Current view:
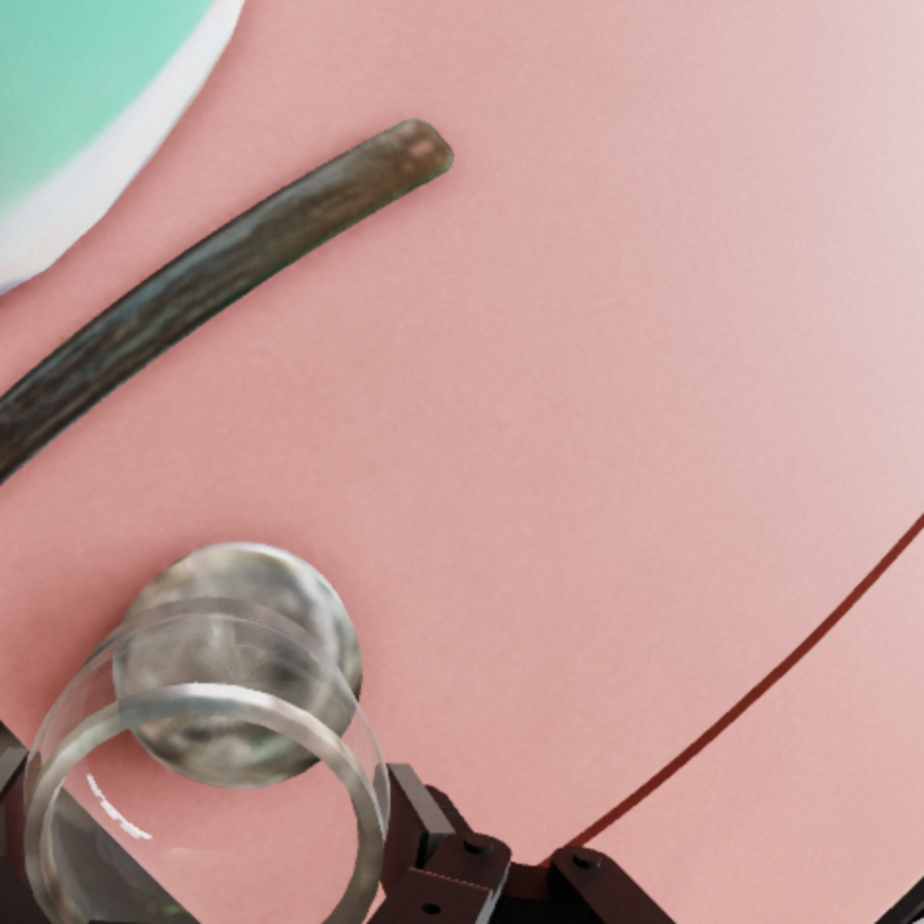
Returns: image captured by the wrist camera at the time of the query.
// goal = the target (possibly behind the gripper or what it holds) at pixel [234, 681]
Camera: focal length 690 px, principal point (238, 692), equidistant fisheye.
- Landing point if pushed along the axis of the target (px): (213, 724)
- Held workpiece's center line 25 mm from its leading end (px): (207, 779)

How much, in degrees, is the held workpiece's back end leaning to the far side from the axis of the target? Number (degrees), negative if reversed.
-1
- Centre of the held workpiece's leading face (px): (210, 738)

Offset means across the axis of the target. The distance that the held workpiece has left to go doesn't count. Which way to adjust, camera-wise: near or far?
Near.

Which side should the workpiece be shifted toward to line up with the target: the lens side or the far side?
the lens side
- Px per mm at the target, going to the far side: 3.5

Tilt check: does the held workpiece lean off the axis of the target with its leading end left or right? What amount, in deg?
4° left

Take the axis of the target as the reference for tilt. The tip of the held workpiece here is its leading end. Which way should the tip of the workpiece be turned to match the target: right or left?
Right
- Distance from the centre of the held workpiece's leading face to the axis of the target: 13.7 mm
